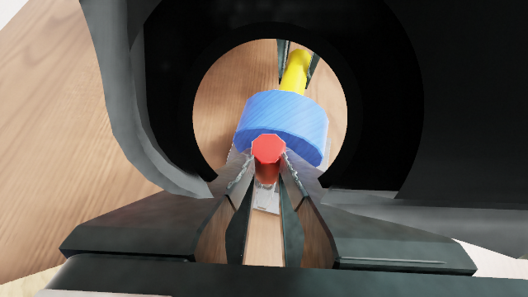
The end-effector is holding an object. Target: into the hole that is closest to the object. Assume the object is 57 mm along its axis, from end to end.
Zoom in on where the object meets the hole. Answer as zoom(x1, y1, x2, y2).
zoom(220, 140, 320, 240)
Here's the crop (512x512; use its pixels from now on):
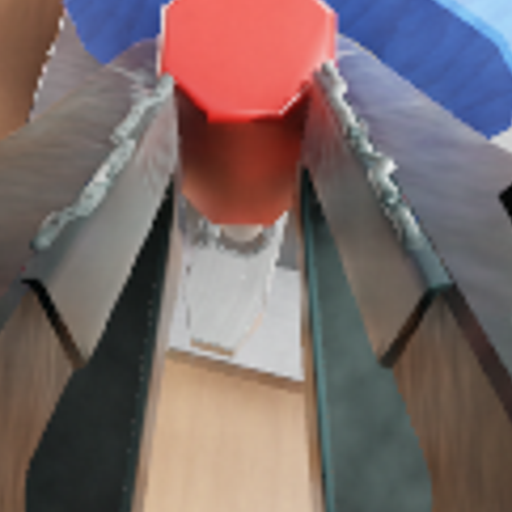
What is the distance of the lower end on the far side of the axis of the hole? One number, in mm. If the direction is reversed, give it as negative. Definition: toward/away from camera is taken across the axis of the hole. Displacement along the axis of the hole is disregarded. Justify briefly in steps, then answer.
Lower end at [241, 233], hole at [241, 224]
Gap along the axis ≈ 4.9 mm
Pushed straight in, it lands at [240, 244]
Its miss has a component of 19.3 px towards the camera
Scale that way ≈ 7.2 px/mm
Offset = 19.3 / 7.2 = 2.7 mm
So: -2.7
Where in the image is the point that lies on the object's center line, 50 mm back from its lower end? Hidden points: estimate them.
[246, 72]
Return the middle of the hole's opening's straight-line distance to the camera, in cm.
15.2 cm
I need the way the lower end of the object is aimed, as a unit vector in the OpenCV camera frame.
[0.00, 0.45, 0.89]
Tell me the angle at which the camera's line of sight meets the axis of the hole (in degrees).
17°
